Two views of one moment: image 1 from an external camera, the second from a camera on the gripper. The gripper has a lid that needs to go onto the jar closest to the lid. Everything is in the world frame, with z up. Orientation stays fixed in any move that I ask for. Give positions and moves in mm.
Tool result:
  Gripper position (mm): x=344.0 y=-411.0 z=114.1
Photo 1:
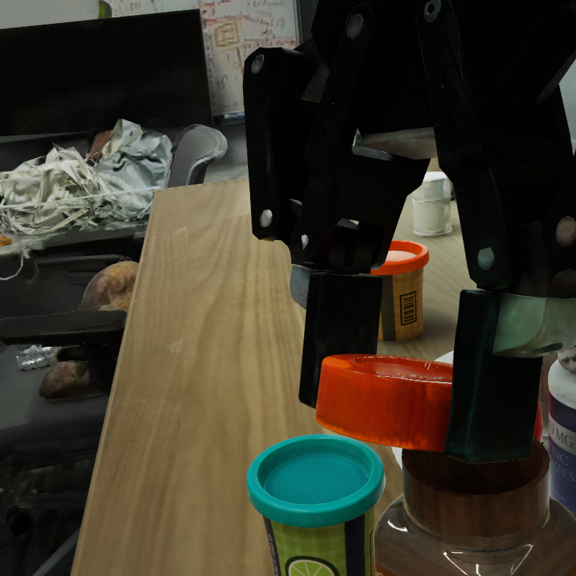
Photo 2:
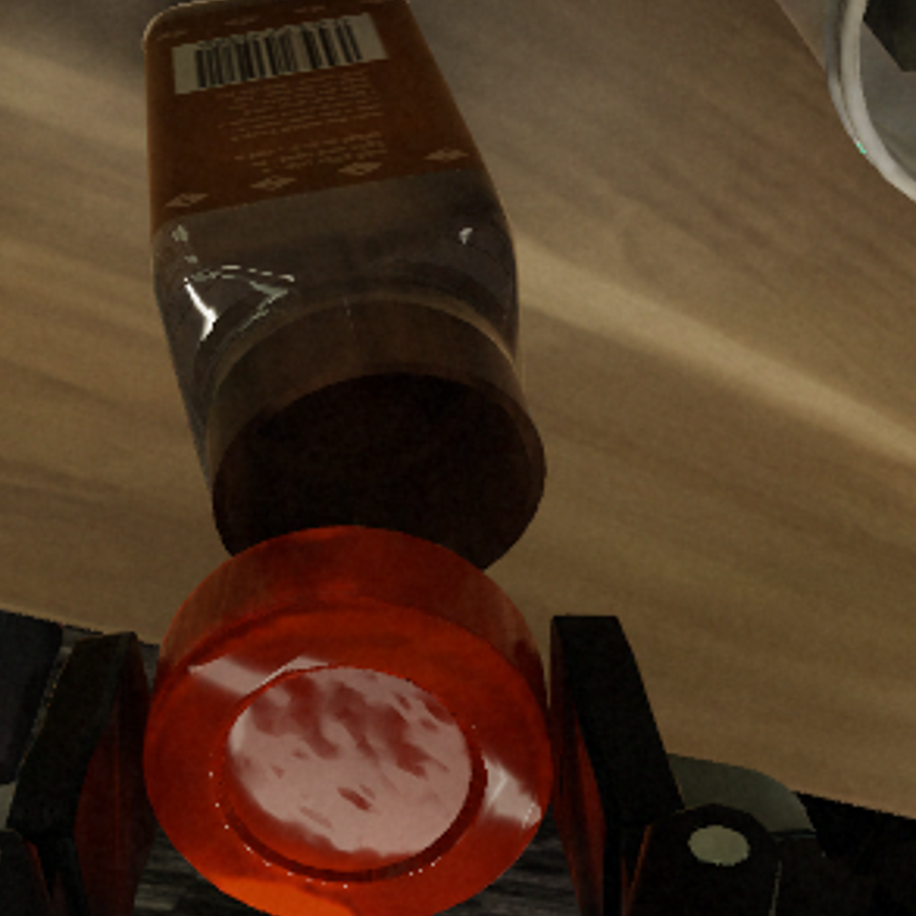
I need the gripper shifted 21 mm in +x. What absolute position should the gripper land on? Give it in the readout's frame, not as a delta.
x=365.0 y=-411.0 z=114.1

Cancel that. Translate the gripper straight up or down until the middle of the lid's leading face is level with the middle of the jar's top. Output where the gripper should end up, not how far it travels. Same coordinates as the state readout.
x=344.0 y=-411.0 z=100.9
